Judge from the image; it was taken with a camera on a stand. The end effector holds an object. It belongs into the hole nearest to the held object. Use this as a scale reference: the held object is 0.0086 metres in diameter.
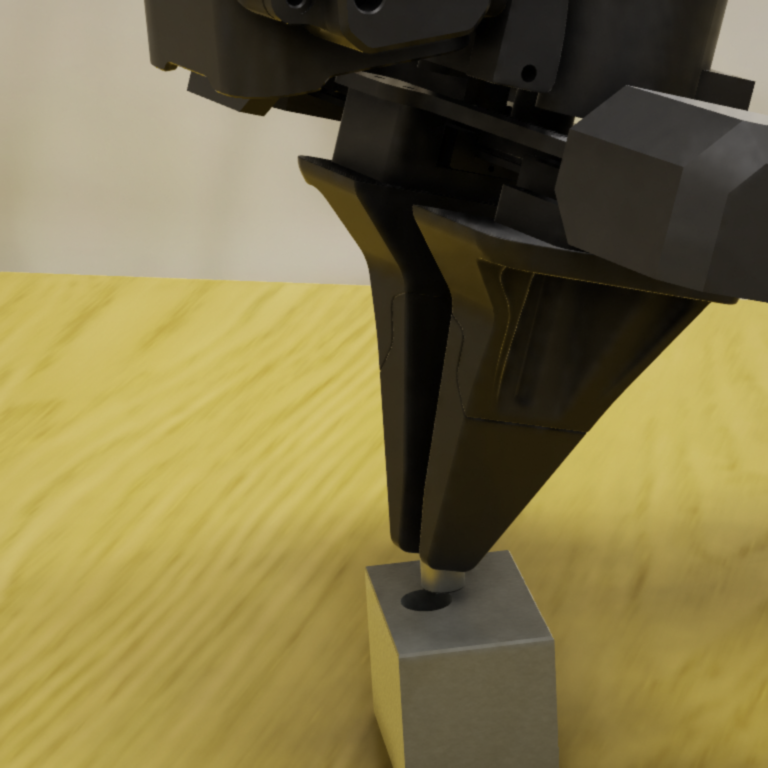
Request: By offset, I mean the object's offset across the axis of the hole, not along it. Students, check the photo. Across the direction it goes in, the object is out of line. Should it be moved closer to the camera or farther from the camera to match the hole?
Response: Closer

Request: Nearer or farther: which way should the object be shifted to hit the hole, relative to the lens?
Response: Nearer

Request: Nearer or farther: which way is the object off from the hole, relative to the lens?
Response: Farther

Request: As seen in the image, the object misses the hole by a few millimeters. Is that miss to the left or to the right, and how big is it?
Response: To the right, 3.5 mm
